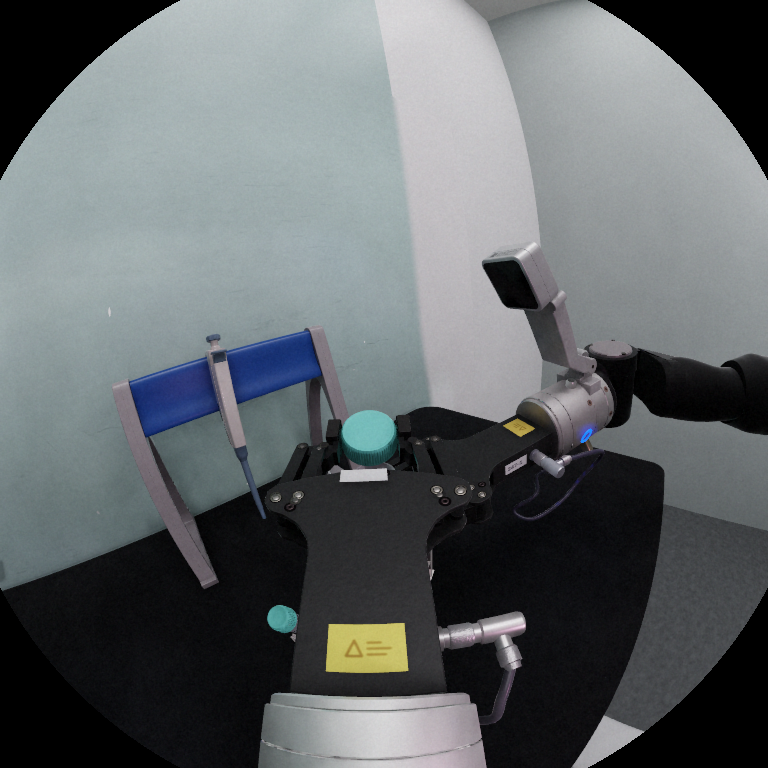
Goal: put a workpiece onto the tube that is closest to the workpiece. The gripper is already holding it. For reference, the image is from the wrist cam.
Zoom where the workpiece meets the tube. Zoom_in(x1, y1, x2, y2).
zoom_in(320, 410, 420, 510)
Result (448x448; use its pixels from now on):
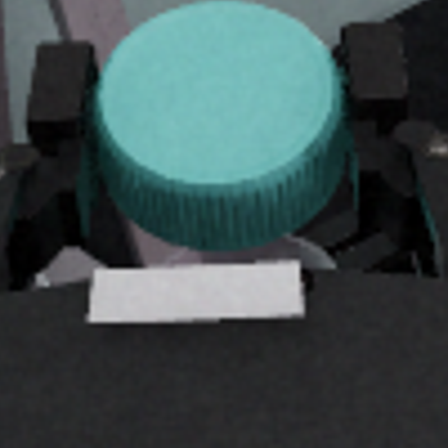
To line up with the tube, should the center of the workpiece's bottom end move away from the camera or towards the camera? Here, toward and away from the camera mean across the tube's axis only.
Towards
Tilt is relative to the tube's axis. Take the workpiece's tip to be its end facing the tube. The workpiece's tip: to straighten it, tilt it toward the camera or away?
Toward, by 24°.
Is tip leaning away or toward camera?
away
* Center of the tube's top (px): [240, 285]
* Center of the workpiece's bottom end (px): [223, 148]
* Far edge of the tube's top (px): [232, 232]
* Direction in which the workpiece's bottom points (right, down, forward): [0.03, 0.73, 0.68]
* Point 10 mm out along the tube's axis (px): [231, 228]
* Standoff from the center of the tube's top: 19.9 mm
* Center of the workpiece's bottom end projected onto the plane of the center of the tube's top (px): [240, 264]
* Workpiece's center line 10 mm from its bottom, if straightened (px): [214, 85]
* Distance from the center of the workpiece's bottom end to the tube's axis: 5.4 mm
